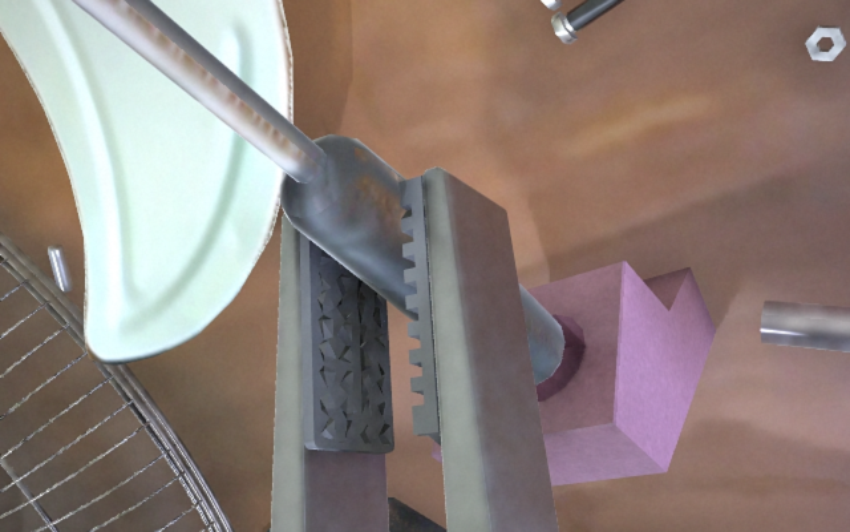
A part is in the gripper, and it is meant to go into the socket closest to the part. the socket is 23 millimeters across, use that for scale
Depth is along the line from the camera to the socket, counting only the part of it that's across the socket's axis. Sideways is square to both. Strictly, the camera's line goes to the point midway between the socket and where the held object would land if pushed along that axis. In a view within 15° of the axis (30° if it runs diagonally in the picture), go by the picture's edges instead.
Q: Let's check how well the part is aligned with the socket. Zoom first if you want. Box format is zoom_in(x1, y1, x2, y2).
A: zoom_in(470, 280, 660, 470)
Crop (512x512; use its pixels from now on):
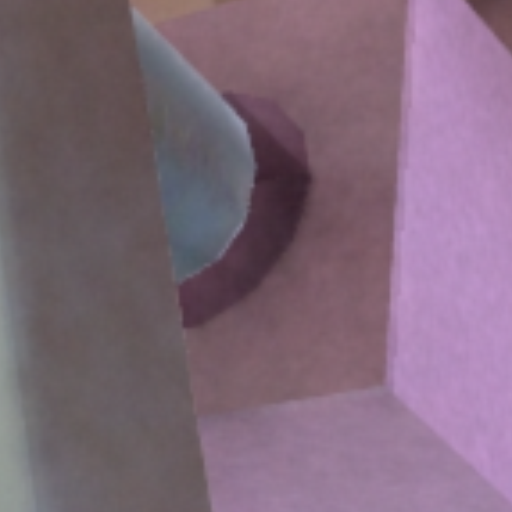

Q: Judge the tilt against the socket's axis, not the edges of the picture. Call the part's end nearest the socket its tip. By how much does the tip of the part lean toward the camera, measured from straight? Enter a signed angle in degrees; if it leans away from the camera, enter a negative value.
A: -15°

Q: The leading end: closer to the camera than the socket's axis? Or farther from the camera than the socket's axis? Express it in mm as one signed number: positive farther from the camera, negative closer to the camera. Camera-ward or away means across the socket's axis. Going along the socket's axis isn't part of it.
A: -0.5

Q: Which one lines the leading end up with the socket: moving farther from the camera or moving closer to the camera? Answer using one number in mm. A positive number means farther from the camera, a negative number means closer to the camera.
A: 0.5

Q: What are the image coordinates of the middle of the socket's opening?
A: (189, 209)

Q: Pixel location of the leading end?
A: (167, 197)

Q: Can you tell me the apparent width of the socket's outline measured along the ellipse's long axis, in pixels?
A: 273 px

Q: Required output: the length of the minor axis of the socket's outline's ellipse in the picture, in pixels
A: 192 px

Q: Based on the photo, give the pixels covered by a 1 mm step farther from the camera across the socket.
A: 8.5

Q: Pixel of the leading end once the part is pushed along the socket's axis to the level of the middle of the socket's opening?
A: (189, 216)

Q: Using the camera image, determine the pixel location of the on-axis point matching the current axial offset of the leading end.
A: (168, 190)
